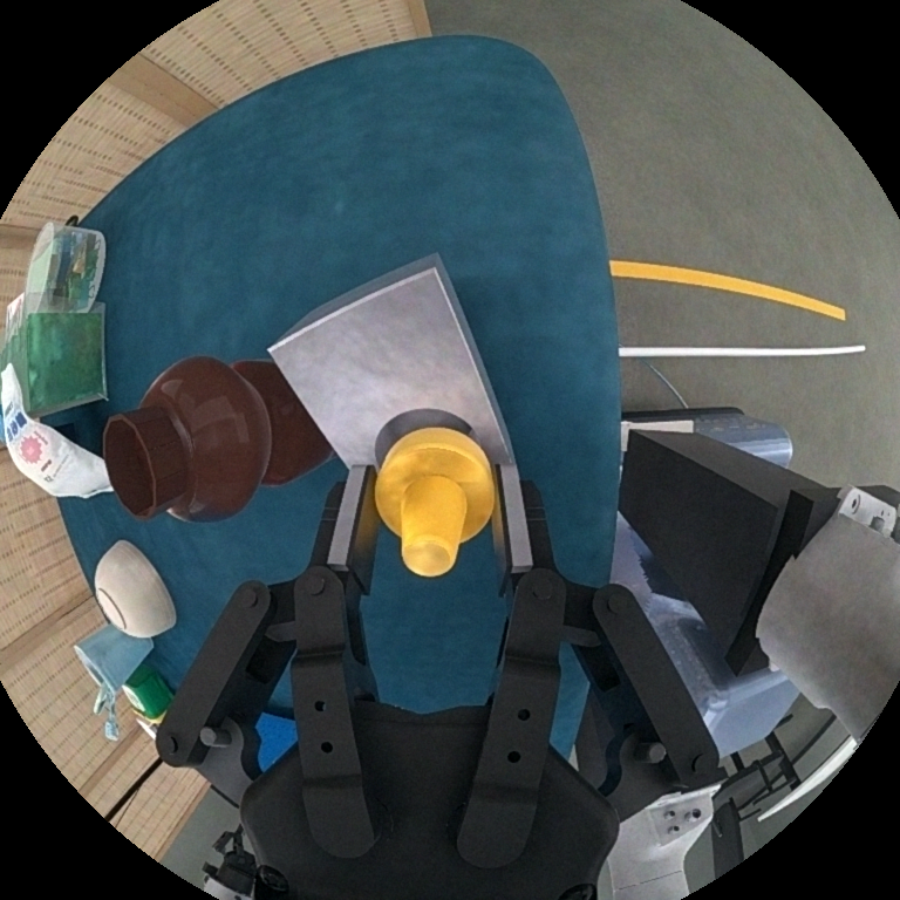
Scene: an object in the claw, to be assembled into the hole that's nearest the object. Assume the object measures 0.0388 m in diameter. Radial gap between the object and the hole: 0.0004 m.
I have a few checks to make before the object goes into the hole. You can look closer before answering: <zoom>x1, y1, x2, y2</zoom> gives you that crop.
<zoom>230, 370, 590, 730</zoom>
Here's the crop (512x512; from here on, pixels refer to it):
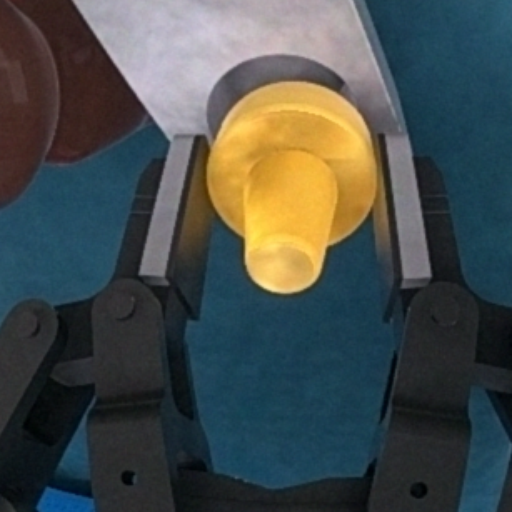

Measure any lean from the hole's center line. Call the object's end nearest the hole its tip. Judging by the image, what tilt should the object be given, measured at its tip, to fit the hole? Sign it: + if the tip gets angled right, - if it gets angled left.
-2°

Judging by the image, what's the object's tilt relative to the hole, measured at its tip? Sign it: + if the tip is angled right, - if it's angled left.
2°

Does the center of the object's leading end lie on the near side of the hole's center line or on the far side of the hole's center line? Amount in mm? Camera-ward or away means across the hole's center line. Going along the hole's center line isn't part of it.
Far side, 4 mm

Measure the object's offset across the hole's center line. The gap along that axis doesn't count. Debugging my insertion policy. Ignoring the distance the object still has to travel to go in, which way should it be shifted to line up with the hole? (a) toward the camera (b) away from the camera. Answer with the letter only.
a

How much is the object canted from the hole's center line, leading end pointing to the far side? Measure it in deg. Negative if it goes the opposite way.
15

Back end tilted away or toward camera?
toward
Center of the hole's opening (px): (281, 119)
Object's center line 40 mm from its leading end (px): (284, 251)
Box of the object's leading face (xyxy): [219, 79, 371, 214]
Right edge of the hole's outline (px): (357, 122)
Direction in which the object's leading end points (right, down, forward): [0.01, -0.39, 0.92]
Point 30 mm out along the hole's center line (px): (277, 206)
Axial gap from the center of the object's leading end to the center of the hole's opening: 8 mm
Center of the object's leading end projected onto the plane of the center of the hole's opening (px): (295, 131)
